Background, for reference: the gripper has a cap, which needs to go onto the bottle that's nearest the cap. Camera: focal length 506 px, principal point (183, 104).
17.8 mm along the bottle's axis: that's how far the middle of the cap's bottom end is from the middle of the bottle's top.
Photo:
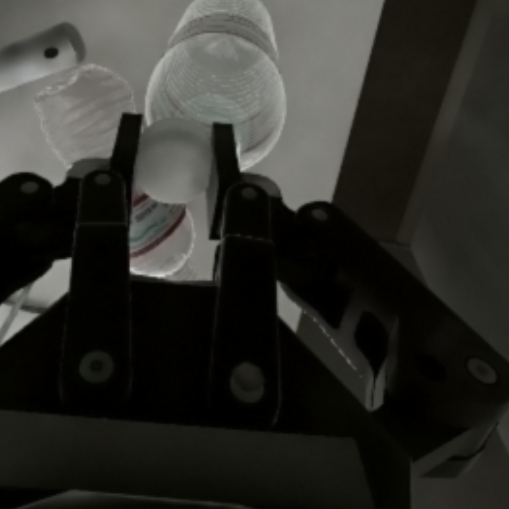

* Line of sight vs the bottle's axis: 26 degrees
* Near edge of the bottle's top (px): (216, 108)
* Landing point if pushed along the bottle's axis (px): (180, 133)
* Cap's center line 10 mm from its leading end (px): (173, 166)
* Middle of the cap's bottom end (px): (174, 155)
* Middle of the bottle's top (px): (208, 141)

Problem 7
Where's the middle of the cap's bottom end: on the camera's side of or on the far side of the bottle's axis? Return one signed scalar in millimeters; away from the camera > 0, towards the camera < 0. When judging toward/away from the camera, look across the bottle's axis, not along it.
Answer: -1.0
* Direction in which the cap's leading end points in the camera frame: [-0.01, -0.29, 0.96]

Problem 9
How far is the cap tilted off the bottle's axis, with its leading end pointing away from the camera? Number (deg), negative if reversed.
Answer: 6
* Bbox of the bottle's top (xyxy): [171, 107, 246, 174]

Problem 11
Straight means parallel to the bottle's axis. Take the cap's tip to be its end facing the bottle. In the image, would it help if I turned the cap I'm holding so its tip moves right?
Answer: Yes

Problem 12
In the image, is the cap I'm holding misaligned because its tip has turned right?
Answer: No
